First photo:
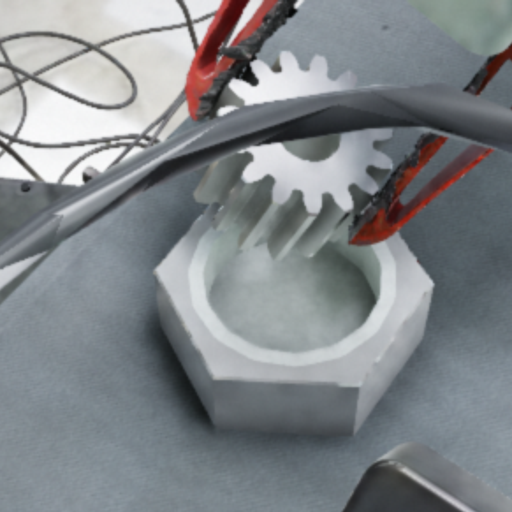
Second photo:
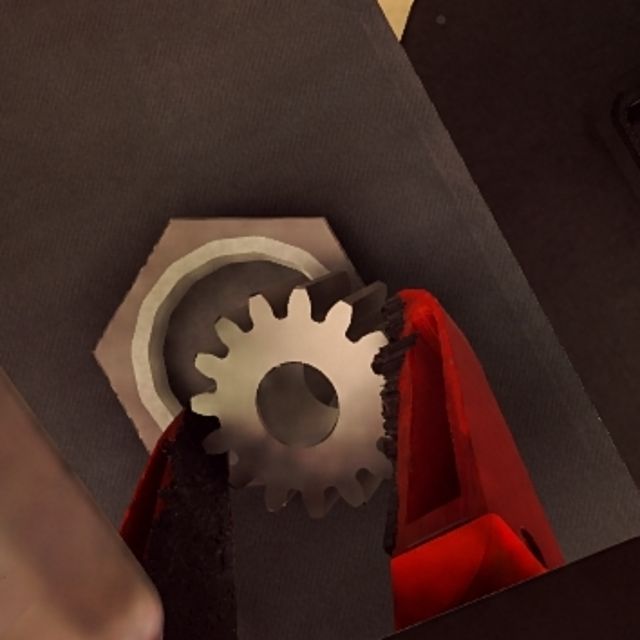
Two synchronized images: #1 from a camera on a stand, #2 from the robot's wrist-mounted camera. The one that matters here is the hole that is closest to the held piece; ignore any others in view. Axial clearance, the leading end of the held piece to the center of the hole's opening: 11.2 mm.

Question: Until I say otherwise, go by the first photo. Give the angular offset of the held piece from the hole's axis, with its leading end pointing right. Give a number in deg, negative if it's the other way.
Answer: -18.6
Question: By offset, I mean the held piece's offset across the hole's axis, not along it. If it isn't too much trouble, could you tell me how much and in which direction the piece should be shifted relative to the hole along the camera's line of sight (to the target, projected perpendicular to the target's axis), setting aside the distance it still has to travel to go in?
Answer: 20 mm toward the camera
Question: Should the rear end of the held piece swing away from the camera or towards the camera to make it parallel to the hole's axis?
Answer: Away
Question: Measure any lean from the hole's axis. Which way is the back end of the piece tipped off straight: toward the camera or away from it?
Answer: The back end is tipped toward the camera.
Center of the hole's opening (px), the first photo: (291, 276)
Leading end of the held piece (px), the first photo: (272, 182)
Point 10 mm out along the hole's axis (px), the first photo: (292, 252)
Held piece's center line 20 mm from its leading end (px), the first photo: (300, 142)
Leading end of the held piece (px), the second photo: (338, 372)
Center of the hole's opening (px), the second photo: (247, 350)
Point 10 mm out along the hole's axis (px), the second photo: (241, 349)
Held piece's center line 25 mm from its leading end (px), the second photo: (297, 404)
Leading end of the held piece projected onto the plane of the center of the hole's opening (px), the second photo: (339, 371)
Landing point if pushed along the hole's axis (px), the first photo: (272, 209)
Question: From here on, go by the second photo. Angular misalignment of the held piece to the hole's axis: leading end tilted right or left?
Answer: Right
